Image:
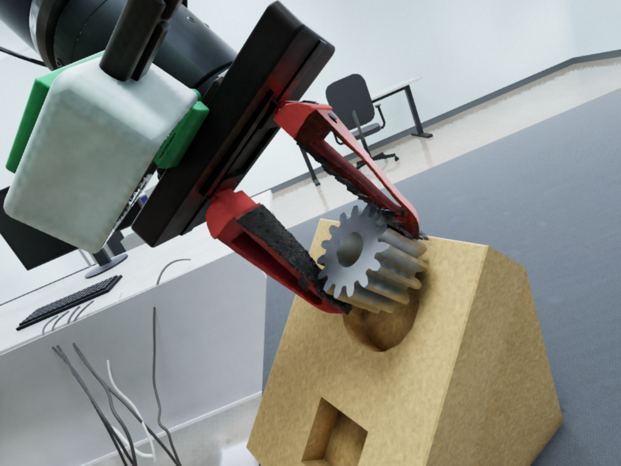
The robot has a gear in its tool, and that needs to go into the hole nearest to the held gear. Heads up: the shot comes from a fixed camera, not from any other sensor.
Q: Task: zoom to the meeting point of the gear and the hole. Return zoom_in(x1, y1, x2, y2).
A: zoom_in(240, 100, 510, 370)
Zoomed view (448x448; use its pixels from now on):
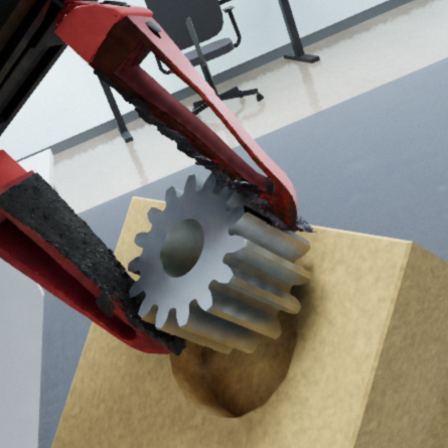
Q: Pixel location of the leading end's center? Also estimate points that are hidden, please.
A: (246, 278)
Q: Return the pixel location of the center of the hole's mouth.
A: (227, 335)
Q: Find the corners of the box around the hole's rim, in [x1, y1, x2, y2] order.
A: [168, 258, 296, 418]
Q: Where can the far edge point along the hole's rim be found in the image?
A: (173, 314)
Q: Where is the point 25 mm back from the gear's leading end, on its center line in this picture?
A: (182, 248)
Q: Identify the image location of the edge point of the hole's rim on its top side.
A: (251, 258)
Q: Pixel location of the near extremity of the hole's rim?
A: (292, 360)
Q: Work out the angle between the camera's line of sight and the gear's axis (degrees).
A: 45°
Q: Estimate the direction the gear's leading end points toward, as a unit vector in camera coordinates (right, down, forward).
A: [0.77, 0.35, 0.54]
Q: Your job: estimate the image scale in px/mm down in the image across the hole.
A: 3.6
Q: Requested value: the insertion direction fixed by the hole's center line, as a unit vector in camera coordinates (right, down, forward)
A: [0.74, 0.29, 0.61]
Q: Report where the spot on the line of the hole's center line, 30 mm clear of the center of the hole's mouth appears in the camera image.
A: (152, 313)
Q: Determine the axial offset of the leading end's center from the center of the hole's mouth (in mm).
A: 3.7 mm
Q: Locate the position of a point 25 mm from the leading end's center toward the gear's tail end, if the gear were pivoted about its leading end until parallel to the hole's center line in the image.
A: (185, 255)
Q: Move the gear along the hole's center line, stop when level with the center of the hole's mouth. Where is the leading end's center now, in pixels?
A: (254, 281)
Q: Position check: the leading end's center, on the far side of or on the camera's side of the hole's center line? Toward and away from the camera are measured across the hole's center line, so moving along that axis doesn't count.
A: camera's side
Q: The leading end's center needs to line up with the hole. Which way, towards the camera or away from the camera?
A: away
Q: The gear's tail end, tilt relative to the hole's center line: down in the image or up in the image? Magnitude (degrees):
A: up, 3°
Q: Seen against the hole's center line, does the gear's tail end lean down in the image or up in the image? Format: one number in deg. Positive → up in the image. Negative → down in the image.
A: 3
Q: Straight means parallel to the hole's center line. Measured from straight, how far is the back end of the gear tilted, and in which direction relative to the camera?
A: 5°, away from the camera
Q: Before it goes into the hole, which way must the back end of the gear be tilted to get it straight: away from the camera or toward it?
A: The back end must be tilted 5° toward the camera.
